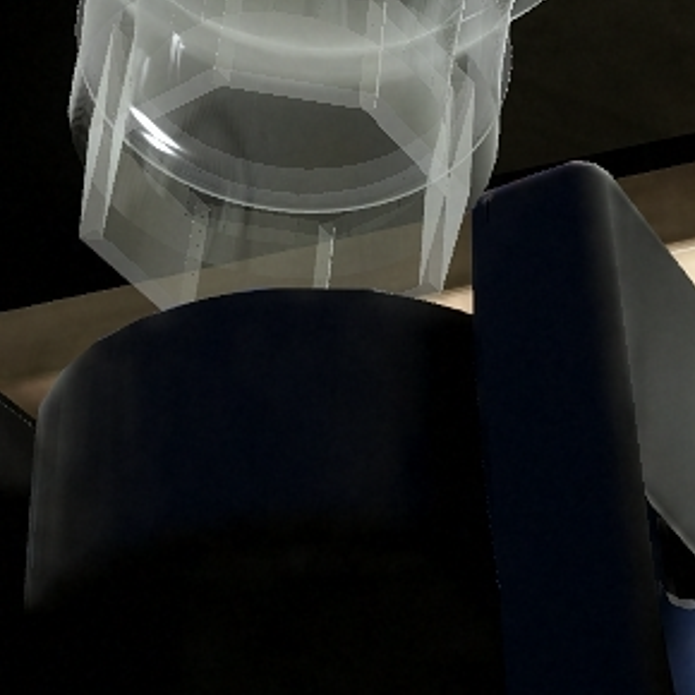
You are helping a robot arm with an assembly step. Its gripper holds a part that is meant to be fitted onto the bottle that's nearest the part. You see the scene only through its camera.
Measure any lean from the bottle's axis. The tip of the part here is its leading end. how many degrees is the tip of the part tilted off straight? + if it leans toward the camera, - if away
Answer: +6°

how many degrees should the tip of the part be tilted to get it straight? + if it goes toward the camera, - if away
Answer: -6°

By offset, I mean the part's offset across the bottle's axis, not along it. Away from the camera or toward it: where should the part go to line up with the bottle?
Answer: Away from it

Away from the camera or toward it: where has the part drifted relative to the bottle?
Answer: Toward it

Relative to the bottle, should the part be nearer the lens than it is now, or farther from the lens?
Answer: Farther

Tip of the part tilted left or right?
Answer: Left

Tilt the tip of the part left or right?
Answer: Right

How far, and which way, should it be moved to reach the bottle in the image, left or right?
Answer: 4 mm left

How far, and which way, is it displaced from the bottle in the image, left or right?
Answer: 4 mm right

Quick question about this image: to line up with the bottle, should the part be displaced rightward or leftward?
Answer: It should be displaced leftward.
